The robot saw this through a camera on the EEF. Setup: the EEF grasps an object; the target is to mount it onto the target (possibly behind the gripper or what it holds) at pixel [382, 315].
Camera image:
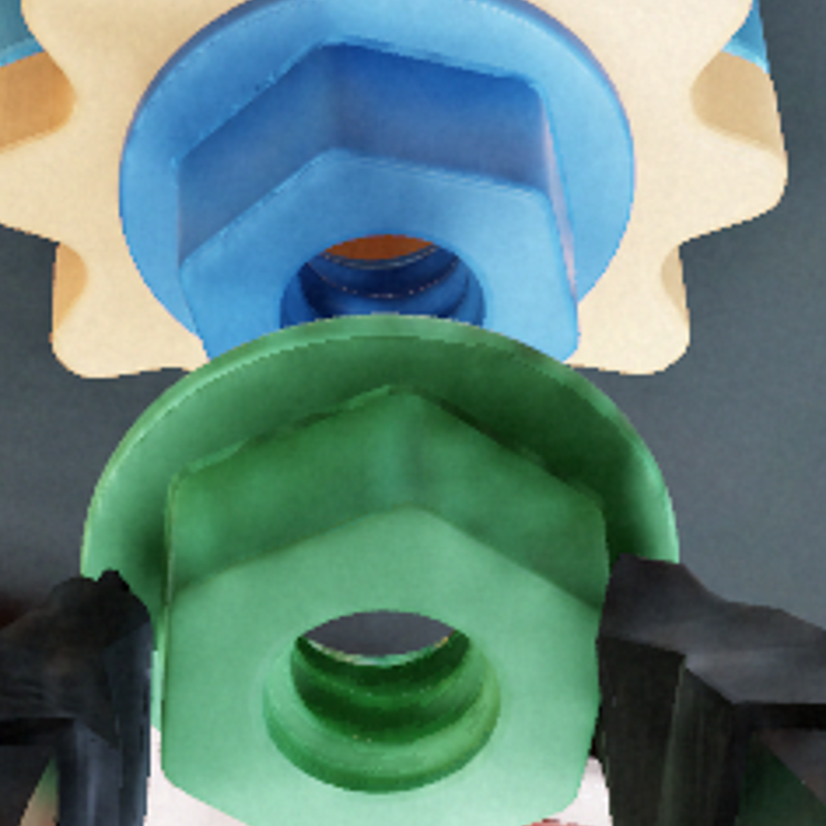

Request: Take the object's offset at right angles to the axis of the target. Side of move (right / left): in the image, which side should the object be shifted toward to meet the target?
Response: Right
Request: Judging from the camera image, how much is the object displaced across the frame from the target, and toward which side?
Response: 0.9 mm toward the left
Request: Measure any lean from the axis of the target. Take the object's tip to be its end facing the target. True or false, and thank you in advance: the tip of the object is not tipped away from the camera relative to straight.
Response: False
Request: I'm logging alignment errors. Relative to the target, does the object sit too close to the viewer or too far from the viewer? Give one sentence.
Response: It sits too close to the viewer.
